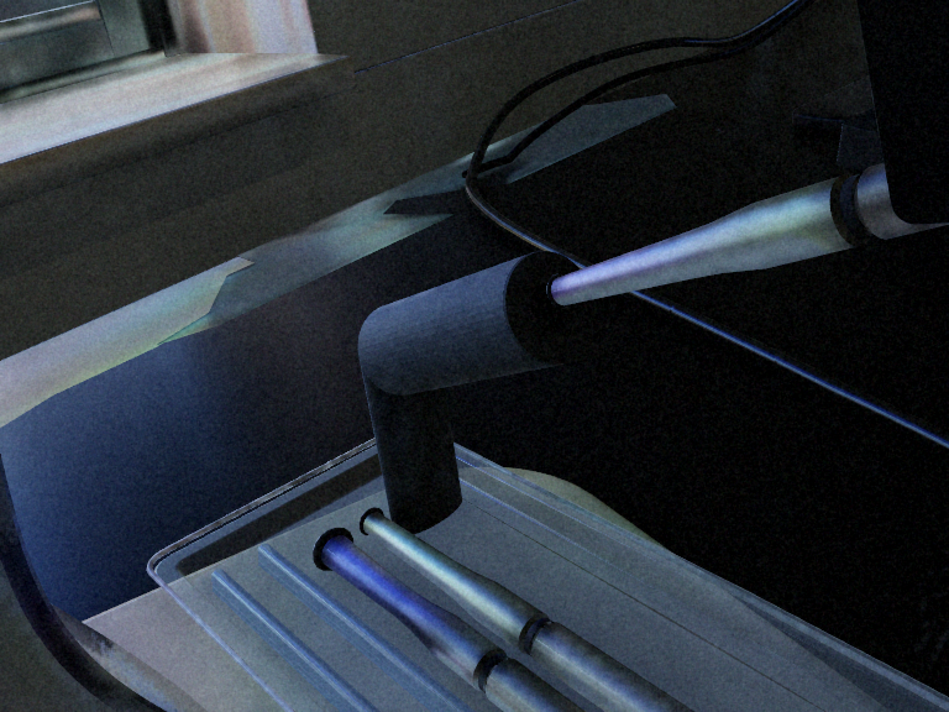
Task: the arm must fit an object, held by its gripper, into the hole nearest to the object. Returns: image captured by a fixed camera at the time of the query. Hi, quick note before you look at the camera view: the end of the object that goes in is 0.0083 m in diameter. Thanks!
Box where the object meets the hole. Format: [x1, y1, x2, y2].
[490, 180, 750, 440]
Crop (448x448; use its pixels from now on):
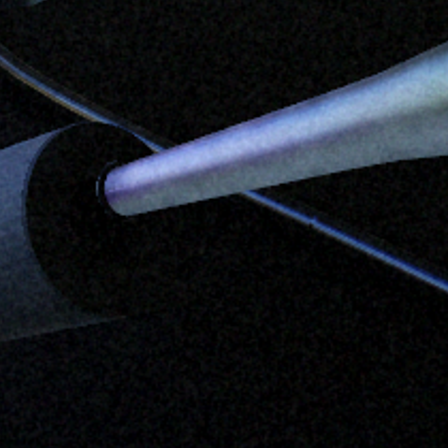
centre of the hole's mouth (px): (106, 218)
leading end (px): (117, 191)
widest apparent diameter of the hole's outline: 91 px
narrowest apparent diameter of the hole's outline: 70 px
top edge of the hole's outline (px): (94, 174)
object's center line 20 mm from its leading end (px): (256, 153)
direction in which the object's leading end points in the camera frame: [-0.58, 0.13, 0.81]
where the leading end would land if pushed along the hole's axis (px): (50, 211)
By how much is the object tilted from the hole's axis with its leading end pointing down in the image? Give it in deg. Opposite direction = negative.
-0.6
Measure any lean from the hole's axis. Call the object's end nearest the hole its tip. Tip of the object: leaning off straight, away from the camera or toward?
Toward
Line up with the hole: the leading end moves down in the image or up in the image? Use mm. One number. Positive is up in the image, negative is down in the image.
-2.4
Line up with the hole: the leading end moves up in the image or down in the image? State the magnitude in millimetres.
2.4 mm down
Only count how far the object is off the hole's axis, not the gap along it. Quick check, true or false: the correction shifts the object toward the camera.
False
